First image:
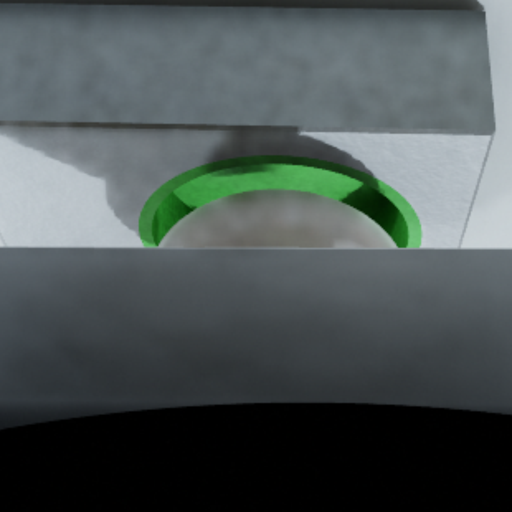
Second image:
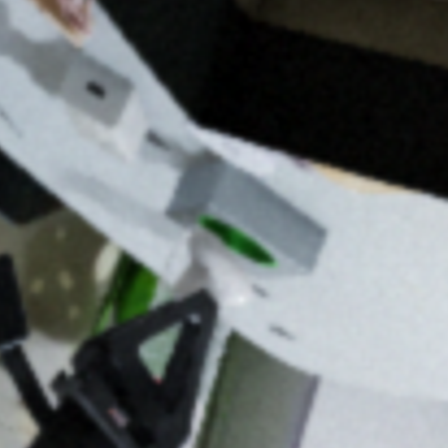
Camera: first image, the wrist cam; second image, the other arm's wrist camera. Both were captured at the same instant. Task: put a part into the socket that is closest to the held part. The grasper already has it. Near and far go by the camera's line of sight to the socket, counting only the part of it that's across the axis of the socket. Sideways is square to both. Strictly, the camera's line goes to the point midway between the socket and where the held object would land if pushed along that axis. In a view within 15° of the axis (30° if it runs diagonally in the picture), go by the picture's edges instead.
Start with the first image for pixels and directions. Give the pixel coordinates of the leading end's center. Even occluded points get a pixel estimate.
(278, 292)
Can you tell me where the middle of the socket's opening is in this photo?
(280, 240)
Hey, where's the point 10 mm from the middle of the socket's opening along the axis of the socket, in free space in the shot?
(278, 283)
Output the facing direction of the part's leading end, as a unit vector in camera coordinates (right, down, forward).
[0.03, -0.69, 0.72]
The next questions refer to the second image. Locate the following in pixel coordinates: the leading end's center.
(224, 261)
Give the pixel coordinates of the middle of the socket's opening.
(237, 241)
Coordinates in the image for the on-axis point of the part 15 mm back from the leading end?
(209, 280)
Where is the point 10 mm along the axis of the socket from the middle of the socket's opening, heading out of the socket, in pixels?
(231, 258)
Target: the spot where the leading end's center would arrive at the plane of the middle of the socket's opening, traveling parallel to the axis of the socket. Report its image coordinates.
(233, 238)
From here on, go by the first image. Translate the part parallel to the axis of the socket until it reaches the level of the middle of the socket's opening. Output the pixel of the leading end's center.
(281, 232)
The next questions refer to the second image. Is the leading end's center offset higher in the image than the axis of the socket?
yes
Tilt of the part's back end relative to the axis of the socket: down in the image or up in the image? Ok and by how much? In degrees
18° up
